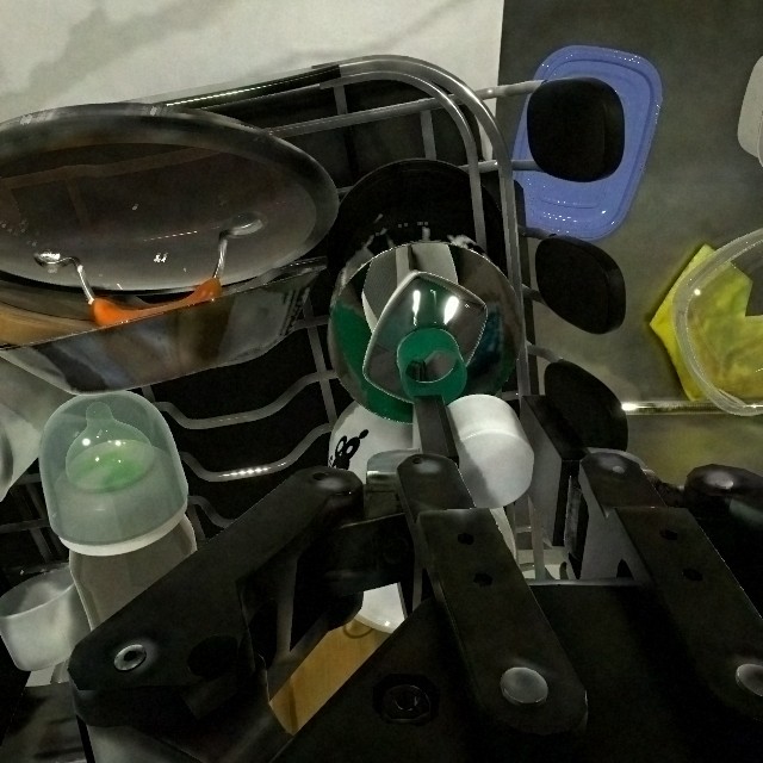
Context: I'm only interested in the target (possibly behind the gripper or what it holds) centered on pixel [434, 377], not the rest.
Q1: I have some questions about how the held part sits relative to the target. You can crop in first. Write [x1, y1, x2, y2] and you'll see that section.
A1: [400, 340, 580, 520]
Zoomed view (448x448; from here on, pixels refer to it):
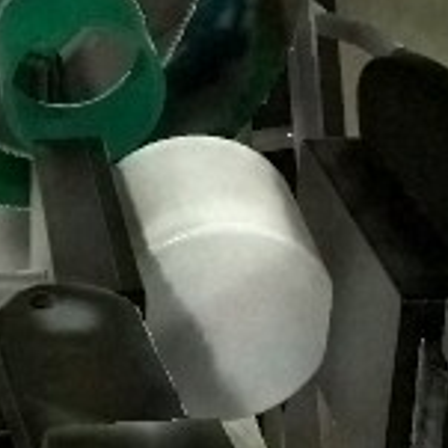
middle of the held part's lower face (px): [186, 232]
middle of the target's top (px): [84, 95]
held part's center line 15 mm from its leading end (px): [213, 311]
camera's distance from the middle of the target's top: 20.1 cm
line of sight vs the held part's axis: 33°
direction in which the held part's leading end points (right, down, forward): [-0.05, -0.44, 0.89]
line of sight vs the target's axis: 26°
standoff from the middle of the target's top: 31.6 mm
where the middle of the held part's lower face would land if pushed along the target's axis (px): [142, 104]
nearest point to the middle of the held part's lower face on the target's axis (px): [118, 222]
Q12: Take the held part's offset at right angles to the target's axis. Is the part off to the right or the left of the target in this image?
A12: The right
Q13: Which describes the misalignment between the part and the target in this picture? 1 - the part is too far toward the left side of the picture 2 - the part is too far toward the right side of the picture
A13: 2
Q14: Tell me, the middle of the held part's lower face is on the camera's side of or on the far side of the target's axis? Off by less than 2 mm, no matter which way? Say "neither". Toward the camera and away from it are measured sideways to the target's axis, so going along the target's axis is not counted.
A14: far side
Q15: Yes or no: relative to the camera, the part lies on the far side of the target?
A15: Yes
